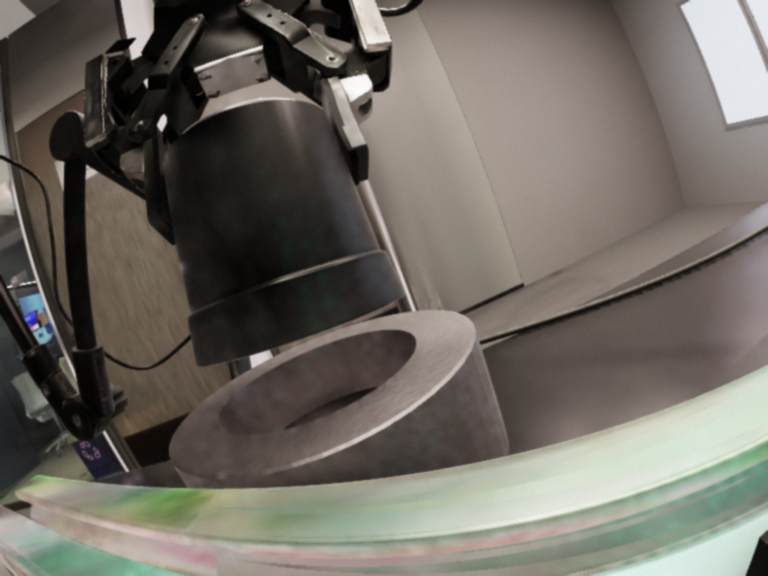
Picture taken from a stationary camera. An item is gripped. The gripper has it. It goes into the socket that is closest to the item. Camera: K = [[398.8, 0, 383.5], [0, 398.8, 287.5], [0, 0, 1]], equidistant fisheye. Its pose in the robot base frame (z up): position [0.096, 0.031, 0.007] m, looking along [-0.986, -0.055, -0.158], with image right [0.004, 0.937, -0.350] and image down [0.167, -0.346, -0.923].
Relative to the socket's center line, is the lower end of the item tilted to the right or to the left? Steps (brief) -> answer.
Lower end at (301, 329)
50 mm back along its center line: (257, 192)
If it were straight, that would be at (247, 192)
The difference has a component of 9.6 px to the right
At about 2.89 px/mm, that's 9.6 / 2.89 = 3.3 mm
Its rear end leans asin(3.3 / 50) = 4° that way, so its lower end points to the left
So: Left
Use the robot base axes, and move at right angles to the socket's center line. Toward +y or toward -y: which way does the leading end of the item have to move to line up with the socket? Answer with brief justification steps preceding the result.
Move to the right ≈ -2.3 mm, along [-0.29, 0.96, 0.00]
Move further from the camera ≈ 5.8 mm, along [-0.96, -0.29, 0.00]
y: -2.3 × 0.96 + 5.8 × -0.29 = -3.9 mm
So: -y
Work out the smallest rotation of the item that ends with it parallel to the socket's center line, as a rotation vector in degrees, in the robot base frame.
[2, 7, 0]
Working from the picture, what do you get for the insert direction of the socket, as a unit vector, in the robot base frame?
[0.00, 0.00, -1.00]
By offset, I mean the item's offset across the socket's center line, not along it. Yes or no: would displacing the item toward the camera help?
No
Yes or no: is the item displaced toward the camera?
Yes
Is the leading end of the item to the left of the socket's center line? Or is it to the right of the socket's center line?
Right
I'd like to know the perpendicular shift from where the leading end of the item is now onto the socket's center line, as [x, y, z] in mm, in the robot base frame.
[-4.9, -3.9, 0.0]
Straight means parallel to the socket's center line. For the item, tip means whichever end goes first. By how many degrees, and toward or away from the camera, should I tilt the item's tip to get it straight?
6 degrees, away from the camera.
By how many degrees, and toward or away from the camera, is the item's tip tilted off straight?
6 degrees, toward the camera.
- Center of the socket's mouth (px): (314, 375)
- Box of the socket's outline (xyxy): [218, 329, 416, 434]
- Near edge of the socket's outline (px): (330, 413)
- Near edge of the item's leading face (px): (307, 337)
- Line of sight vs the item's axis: 86 deg
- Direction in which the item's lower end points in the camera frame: [0.32, 0.95, 0.03]
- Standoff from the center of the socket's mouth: 18.6 mm
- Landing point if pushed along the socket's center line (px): (322, 377)
